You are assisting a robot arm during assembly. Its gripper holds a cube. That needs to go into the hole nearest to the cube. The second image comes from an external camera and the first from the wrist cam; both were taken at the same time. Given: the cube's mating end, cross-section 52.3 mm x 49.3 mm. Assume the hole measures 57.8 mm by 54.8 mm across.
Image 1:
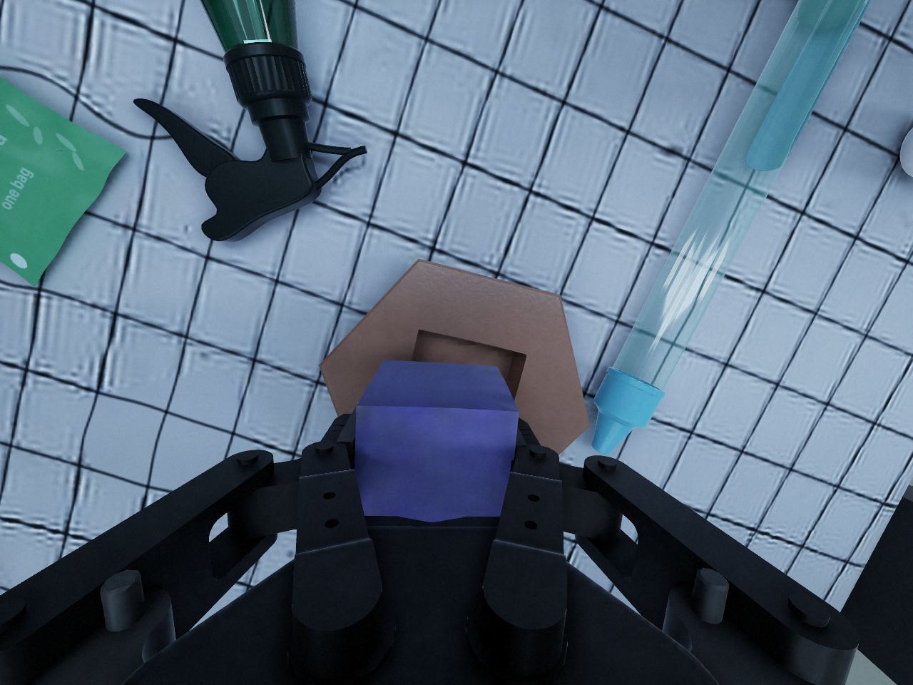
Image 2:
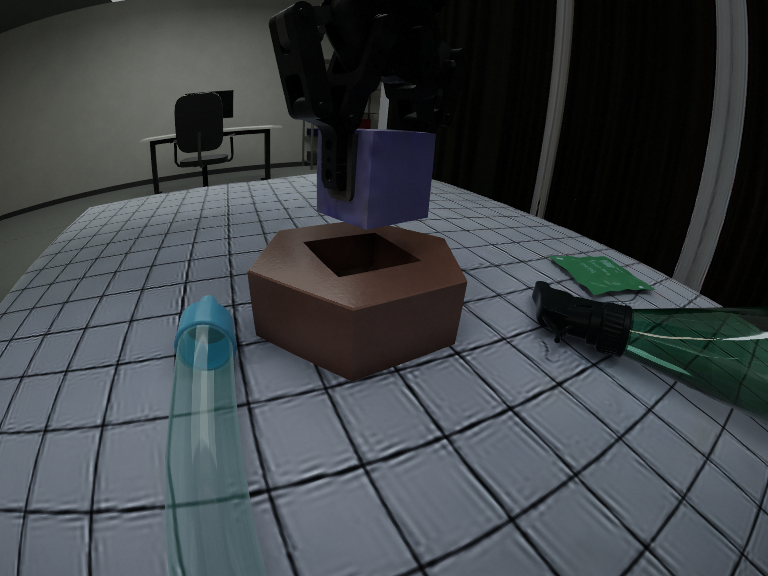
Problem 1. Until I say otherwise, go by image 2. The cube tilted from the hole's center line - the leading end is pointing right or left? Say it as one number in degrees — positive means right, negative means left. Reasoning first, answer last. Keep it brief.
Leading end at (371, 214)
50 mm back along its center line: (373, 133)
If it were straight, that would be at (375, 133)
The difference has a component of 2.1 px left
At about 1.7 px/mm, that's 2.1 / 1.7 = 1.2 mm
Its back end leans asin(1.2 / 50) = 1° that way, so its leading end points right
=> 1
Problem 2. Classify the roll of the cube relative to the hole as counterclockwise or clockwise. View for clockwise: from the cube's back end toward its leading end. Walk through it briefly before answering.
Across its leading end, its midline runs from (338, 220) to (399, 209)
Matched to the hole, that would run from (335, 218) to (403, 210)
So it's rolled about 10° counterclockwise
=> counterclockwise
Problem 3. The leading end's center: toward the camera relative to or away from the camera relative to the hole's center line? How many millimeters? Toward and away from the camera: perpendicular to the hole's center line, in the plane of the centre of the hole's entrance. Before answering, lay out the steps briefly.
Image 2: leading end at (371, 214), hole at (359, 250)
Image 1: leading end at (437, 418), hole at (459, 396)
Let g be the gap along the axis, d the offset away from image 2's camera, and s the offset to the right in image 2
s ≈ 6.4 mm
In image 2 it looks 23.3 mm out along the axis: 0.93 g + 0.37 d - 0.01 s = 23.3
In image 1 it looks -11.5 mm across the axis (right is positive): -0.81 d - 0.58 s = -11.5
Solving: g = 21.3 mm, d = 9.6 mm
=> away, 9.6 mm
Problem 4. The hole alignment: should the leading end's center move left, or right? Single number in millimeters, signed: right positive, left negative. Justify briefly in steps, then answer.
Leading end at (371, 214), hole at (359, 250)
Gap along the axis ≈ 21.4 mm
Pushed straight in, it lands at (369, 245)
Its miss has a component of 10.2 px right
Scale that way ≈ 1.58 px/mm
Offset = 10.2 / 1.58 = 6.5 mm
=> -6.5
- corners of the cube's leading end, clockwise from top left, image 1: (383, 359), (497, 365), (486, 472), (379, 468)
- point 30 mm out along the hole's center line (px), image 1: (464, 420)
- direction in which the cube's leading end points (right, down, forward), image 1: [-0.06, -0.22, 0.97]
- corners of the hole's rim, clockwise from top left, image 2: (302, 242), (374, 231), (422, 261), (338, 277)
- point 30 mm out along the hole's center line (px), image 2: (361, 203)
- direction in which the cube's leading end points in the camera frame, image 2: [-0.04, 0.90, 0.44]
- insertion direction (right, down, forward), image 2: [-0.06, 0.88, 0.46]
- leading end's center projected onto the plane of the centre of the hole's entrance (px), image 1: (436, 402)
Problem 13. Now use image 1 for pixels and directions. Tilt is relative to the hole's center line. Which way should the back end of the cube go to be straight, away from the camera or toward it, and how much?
Toward the camera, 2 degrees.
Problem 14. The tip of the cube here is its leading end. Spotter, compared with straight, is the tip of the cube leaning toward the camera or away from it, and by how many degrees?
Toward the camera, 2°
